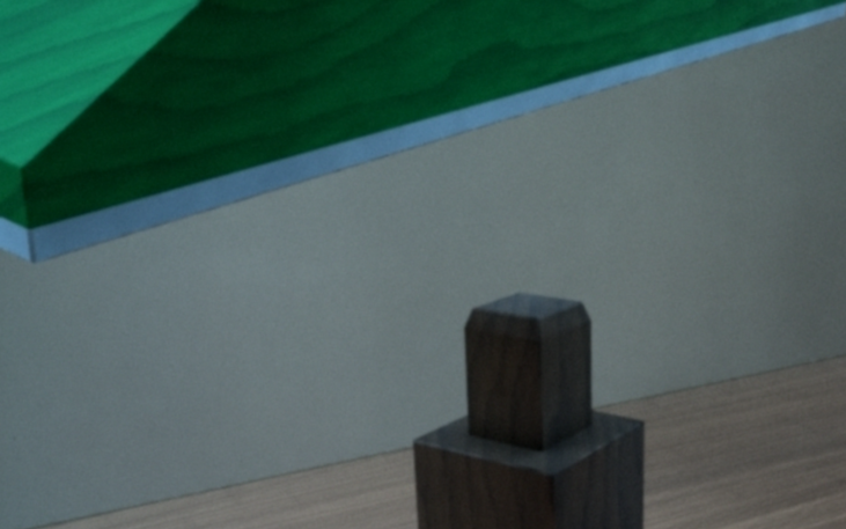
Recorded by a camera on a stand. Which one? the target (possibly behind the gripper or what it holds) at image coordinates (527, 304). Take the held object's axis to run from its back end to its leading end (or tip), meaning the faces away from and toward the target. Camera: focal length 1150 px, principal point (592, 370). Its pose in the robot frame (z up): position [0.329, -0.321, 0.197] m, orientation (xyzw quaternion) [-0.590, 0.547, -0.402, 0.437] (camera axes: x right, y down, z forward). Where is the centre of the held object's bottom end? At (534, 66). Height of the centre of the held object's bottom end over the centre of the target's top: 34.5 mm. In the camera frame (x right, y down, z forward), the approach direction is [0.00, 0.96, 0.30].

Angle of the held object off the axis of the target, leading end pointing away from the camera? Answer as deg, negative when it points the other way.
12
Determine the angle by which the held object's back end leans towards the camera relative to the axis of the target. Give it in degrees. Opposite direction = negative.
12
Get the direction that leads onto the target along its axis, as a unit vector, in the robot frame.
[0.00, 0.00, -1.00]
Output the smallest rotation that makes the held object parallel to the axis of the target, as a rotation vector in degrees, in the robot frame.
[-8, 11, 0]
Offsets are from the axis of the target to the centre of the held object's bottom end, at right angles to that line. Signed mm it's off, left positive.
-1.6 mm
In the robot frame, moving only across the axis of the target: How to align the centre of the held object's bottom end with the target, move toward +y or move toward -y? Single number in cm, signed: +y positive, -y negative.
0.15
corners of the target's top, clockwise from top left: (469, 307), (519, 291), (585, 301), (536, 318)
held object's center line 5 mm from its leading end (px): (537, 30)
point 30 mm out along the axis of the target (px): (523, 99)
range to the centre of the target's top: 17.3 cm
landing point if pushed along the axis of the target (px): (538, 303)
